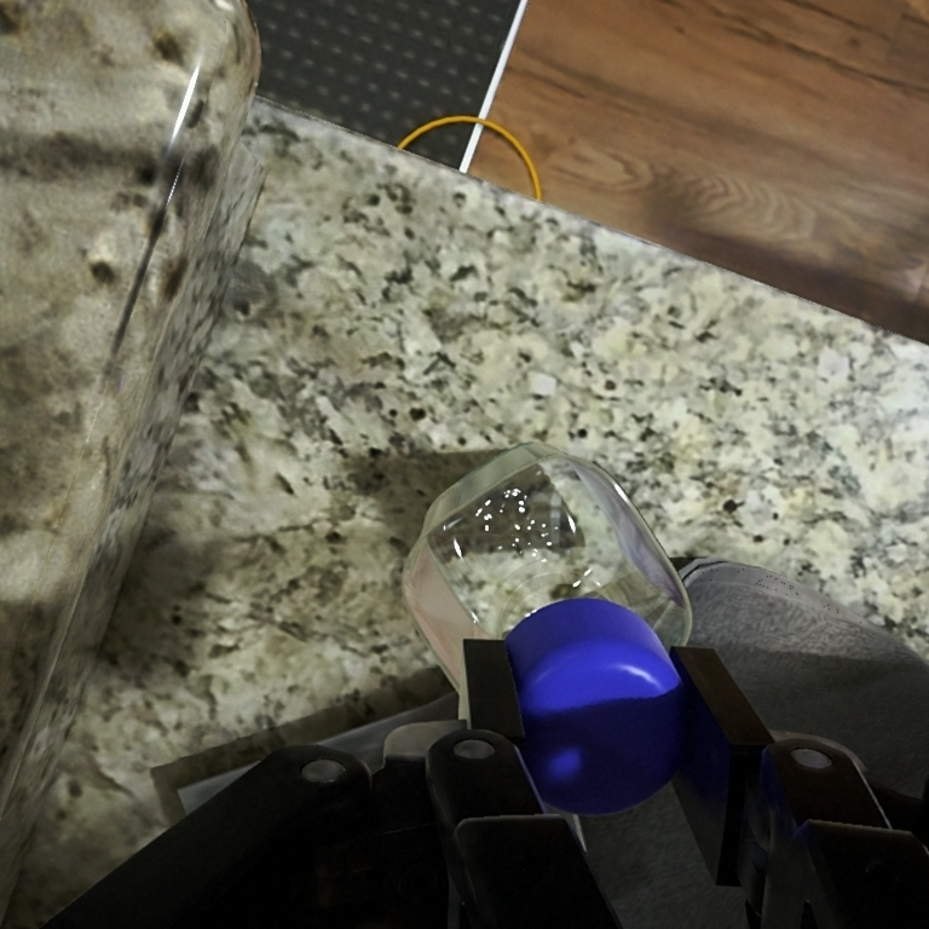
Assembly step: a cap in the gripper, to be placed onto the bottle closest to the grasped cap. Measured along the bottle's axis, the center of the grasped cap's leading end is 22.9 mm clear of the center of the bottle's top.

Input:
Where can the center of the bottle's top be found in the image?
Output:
(565, 647)

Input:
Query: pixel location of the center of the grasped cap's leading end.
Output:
(579, 681)

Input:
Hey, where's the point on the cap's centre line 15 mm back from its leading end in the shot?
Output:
(594, 724)

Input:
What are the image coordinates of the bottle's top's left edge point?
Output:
(500, 647)

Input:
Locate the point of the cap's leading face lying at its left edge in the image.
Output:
(489, 683)

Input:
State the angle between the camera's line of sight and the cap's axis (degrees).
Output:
28 degrees

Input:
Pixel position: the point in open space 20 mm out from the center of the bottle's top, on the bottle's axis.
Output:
(575, 674)

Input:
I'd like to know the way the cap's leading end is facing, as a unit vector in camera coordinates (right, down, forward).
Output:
[-0.05, -0.24, 0.97]

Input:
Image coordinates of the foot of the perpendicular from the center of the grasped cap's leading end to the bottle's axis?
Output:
(576, 679)

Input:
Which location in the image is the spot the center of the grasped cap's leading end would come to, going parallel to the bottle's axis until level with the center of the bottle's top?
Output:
(567, 649)

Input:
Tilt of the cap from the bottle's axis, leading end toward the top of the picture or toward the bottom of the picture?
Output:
up

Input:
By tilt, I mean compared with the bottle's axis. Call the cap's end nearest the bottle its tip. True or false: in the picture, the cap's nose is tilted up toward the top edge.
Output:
True

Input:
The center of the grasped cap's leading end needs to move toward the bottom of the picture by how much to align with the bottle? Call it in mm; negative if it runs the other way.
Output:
-0.4

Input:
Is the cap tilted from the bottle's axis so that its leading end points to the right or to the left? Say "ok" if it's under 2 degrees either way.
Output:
left

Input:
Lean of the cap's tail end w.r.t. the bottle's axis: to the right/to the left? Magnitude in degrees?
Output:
right, 4 degrees
